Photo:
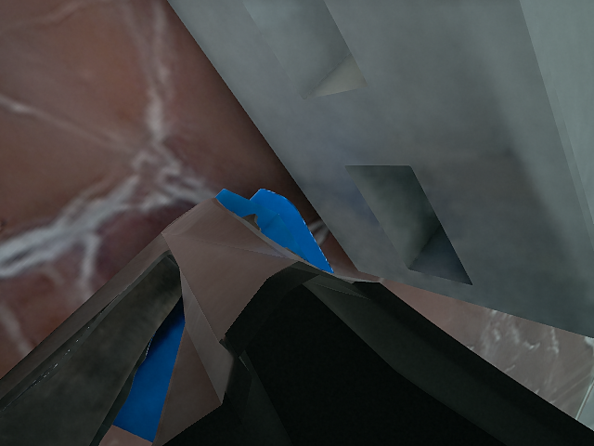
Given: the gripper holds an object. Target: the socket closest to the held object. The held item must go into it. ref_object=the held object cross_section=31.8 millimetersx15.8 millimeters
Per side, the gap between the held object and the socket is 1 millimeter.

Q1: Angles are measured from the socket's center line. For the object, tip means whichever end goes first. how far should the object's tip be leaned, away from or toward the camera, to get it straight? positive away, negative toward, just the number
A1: +3°
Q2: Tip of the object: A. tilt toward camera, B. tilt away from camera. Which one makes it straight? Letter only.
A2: B
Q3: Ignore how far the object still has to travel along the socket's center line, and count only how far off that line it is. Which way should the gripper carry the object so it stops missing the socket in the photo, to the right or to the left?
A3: It should carry it to the right.
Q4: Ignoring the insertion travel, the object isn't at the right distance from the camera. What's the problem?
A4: It's too close to the camera.
